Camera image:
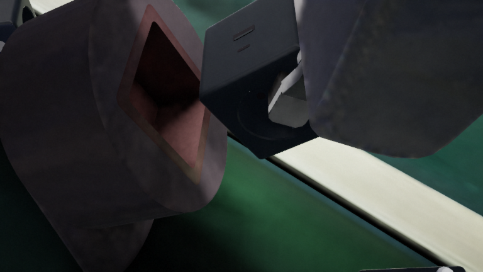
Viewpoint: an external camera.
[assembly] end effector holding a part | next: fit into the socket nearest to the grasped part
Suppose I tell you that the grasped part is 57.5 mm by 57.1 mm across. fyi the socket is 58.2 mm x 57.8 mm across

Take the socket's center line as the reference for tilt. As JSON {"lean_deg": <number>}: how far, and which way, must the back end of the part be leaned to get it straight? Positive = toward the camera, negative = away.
{"lean_deg": -2}
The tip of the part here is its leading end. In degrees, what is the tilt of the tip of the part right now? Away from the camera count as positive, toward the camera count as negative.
+2°
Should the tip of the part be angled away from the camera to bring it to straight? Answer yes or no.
no
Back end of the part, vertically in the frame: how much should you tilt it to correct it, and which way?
9°, down
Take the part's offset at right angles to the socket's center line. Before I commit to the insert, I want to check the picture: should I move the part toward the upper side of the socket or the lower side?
Move it toward the upper side in the picture.
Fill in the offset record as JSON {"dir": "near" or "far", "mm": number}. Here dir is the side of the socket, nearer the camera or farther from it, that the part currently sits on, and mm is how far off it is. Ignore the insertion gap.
{"dir": "far", "mm": 22}
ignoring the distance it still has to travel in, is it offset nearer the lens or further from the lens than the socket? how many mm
further from the lens, 22 mm
